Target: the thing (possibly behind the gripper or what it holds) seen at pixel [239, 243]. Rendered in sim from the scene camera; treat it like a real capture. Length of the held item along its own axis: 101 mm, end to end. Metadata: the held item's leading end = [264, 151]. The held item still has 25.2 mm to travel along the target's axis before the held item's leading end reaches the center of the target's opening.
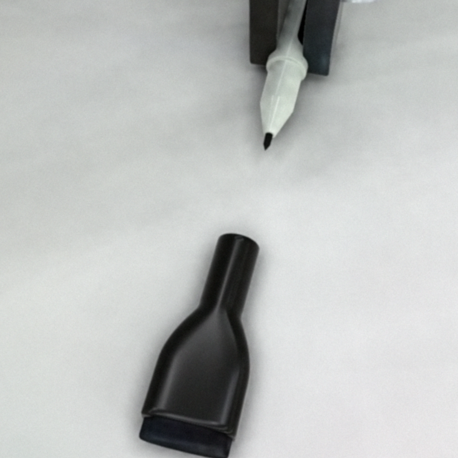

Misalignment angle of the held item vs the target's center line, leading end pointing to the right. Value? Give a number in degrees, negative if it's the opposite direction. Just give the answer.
1
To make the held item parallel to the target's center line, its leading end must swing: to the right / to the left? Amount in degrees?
1 degree left
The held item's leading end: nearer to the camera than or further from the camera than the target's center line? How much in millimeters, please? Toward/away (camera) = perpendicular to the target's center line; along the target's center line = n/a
2 mm nearer
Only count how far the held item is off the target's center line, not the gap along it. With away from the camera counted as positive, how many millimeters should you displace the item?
2 mm
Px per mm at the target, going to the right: 4.3
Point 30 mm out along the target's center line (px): [267, 139]
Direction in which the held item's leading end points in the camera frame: [-0.21, 0.87, -0.45]
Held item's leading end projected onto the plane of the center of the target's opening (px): [240, 240]
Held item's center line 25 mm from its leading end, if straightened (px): [286, 73]
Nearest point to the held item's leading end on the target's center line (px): [263, 155]
